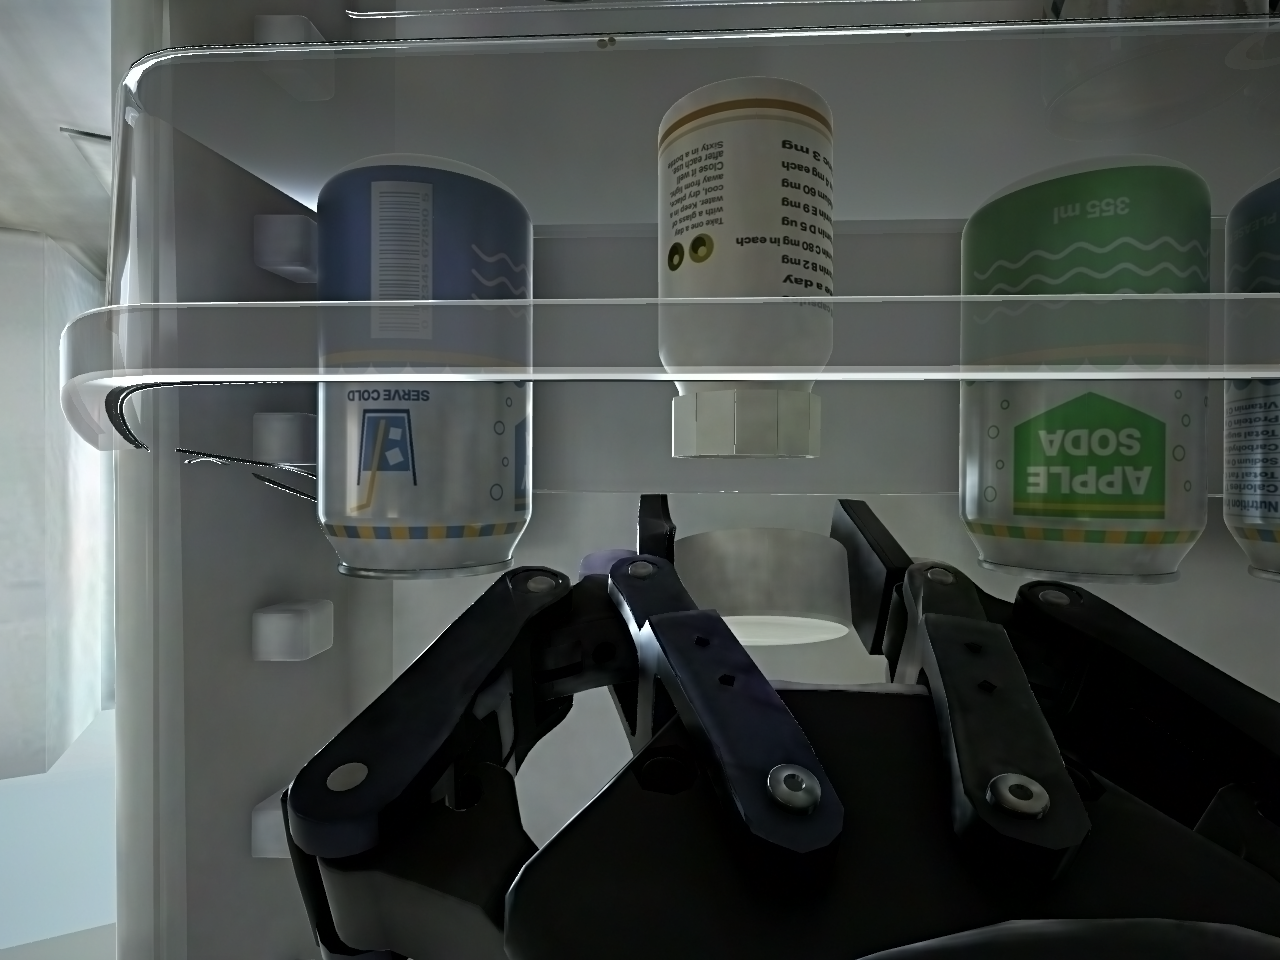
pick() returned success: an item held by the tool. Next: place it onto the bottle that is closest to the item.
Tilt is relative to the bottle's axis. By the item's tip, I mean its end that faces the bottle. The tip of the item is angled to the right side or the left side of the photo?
It is angled to the left side.
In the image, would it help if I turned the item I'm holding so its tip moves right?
Yes
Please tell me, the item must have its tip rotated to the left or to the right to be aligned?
To the right.
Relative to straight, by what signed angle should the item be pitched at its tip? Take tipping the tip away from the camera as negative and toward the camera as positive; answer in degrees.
+23°
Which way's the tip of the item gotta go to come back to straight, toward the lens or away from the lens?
Toward
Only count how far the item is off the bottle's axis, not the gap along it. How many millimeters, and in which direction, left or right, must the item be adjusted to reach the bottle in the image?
2 mm, left
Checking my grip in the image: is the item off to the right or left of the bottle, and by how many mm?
Right, 2 mm
